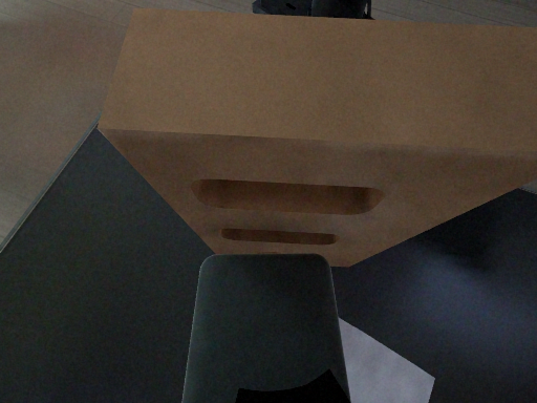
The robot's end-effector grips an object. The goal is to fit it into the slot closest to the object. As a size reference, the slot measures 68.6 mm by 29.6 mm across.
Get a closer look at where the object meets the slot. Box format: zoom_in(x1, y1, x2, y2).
zoom_in(180, 143, 440, 403)
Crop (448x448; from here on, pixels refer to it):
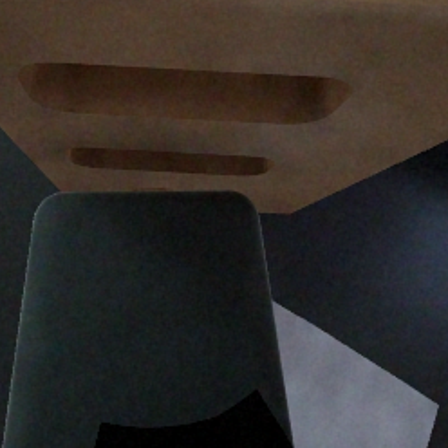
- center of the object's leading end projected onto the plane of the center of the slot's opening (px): (149, 158)
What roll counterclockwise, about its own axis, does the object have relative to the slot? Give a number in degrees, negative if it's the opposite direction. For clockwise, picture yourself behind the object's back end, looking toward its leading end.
1
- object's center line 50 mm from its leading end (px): (147, 380)
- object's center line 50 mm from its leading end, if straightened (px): (136, 379)
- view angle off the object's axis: 65 degrees
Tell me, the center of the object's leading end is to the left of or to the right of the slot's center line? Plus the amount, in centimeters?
left, 0.66 cm
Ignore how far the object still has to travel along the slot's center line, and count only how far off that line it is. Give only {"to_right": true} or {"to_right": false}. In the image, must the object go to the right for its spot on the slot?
{"to_right": true}
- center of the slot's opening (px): (168, 162)
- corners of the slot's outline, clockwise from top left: (59, 145), (282, 158), (261, 177), (73, 166)
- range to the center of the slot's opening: 16.6 cm
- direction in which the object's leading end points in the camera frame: [-0.01, -0.80, 0.59]
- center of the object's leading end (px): (146, 200)
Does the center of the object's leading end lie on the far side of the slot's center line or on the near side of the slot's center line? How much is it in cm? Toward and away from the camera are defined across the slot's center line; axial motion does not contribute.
Can't tell exactly from this view: probably between 1.00 cm to the near side and 0.10 cm to the far side. I'd look again from closer, or from another side.
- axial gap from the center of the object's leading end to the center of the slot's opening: 1.38 cm
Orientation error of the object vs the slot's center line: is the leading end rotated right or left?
left
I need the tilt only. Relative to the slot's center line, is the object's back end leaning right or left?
right
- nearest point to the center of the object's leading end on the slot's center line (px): (167, 204)
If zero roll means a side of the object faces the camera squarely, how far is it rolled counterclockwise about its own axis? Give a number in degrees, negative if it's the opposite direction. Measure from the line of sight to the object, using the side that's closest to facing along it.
0
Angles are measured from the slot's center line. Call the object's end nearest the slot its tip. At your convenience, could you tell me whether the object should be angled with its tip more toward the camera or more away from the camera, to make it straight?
Toward
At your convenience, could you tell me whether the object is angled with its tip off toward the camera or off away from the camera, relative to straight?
Away
